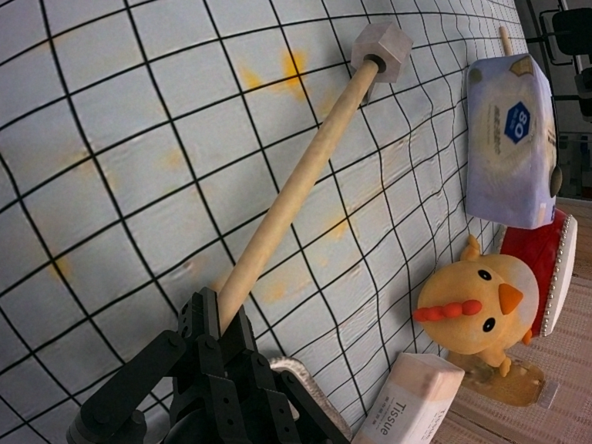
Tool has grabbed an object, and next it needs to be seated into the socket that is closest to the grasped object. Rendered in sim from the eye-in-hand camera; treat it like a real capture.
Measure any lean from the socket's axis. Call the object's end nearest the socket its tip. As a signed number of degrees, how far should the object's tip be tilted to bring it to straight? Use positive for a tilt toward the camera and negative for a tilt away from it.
-1.6°

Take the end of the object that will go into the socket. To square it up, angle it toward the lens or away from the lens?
Away from the lens

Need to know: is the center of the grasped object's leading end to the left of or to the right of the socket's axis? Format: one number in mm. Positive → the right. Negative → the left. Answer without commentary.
-1.4

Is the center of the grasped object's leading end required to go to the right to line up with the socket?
yes

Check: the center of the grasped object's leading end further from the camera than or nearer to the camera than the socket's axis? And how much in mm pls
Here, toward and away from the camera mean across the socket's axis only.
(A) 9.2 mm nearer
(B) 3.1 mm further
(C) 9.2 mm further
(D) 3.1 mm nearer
B

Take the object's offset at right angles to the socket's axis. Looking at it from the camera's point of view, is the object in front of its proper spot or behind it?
behind
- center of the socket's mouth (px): [374, 63]
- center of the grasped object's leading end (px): [371, 65]
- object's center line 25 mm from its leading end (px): [356, 88]
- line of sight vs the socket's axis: 45.4 deg
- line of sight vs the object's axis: 47.6 deg
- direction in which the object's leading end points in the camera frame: [0.50, -0.85, 0.18]
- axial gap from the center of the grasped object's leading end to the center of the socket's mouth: 0.1 mm
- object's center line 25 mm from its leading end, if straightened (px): [356, 87]
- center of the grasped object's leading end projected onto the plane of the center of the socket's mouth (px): [371, 65]
